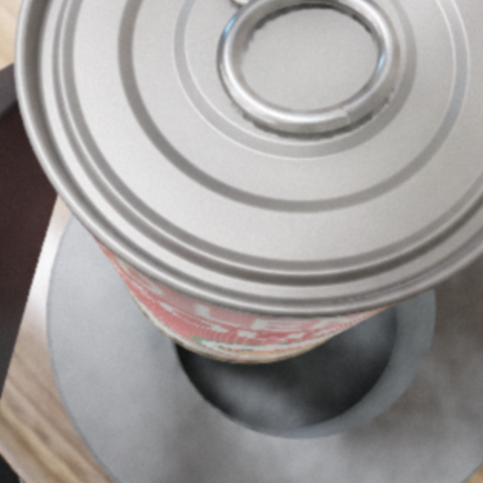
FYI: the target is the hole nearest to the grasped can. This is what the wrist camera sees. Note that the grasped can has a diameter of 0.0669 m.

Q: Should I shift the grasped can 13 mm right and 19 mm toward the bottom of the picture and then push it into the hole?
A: Yes. It's already straight, so go ahead.
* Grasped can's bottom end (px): (250, 232)
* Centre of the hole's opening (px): (304, 307)
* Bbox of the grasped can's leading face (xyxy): [116, 112, 381, 363]
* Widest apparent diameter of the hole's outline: 269 px
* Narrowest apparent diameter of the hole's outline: 256 px
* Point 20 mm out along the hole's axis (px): (318, 297)
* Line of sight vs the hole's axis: 10.3°
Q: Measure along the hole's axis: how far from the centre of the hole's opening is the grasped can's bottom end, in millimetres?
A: Hard to tell from nearly end-on: roughly 0 to 6 mm. A side view would settle it.
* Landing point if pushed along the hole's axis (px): (249, 234)
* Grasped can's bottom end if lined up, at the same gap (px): (306, 305)
